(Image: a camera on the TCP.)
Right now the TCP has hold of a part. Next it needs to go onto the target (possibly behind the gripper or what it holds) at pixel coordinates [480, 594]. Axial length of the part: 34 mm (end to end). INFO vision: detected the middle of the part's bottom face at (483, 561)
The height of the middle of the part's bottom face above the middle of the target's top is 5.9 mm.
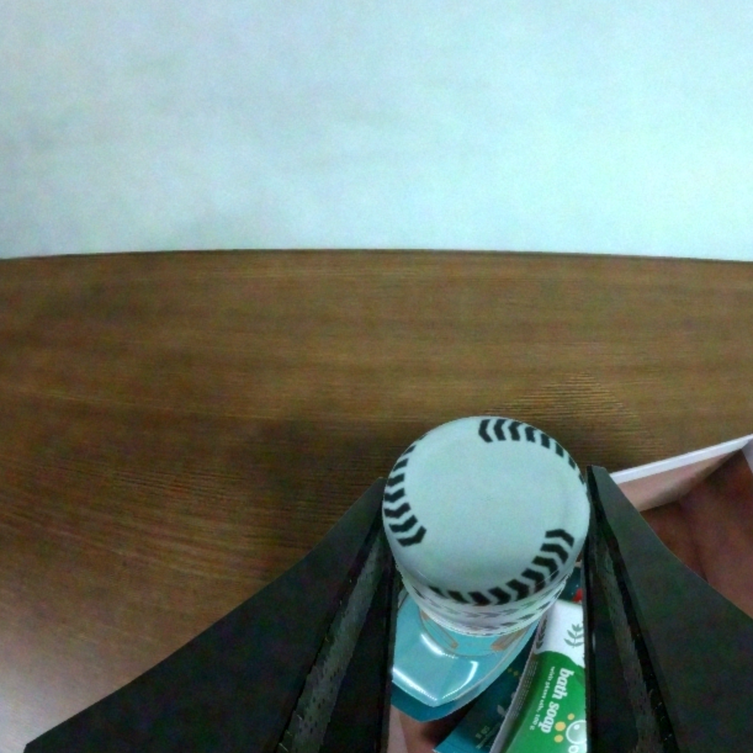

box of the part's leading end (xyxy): [404, 490, 562, 637]
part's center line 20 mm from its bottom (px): (485, 530)
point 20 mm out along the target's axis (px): (489, 583)
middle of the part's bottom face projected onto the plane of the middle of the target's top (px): (481, 565)
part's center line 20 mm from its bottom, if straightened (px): (493, 542)

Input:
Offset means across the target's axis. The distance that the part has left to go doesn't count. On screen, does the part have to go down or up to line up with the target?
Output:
Down

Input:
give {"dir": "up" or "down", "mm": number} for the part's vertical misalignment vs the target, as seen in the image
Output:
{"dir": "up", "mm": 6.4}

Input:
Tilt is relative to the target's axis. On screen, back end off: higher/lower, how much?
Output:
Higher, 6°

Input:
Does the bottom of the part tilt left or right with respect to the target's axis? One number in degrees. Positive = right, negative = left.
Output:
4
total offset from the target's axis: 6.4 mm
